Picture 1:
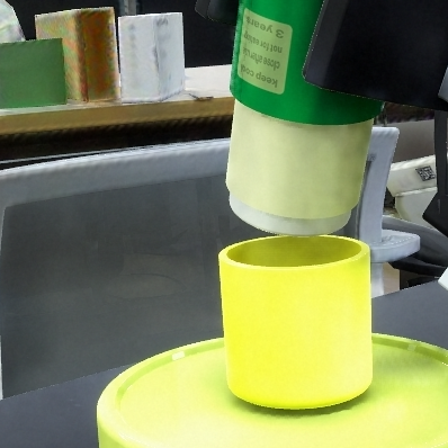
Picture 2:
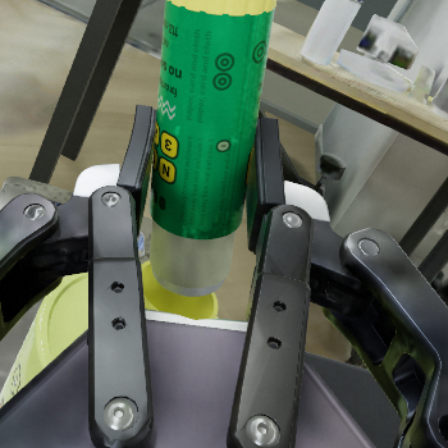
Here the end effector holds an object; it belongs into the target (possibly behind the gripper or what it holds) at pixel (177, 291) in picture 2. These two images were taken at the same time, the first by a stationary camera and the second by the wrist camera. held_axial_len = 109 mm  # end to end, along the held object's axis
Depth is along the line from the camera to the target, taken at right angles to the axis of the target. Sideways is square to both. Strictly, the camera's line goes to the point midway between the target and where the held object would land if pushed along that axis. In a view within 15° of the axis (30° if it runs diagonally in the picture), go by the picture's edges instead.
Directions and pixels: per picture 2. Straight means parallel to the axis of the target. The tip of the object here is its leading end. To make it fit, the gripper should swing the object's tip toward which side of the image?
Left
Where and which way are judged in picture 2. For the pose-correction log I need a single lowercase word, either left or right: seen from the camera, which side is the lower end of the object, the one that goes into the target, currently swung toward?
right
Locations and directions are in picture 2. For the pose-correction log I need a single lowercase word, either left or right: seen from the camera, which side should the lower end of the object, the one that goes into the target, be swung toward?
left
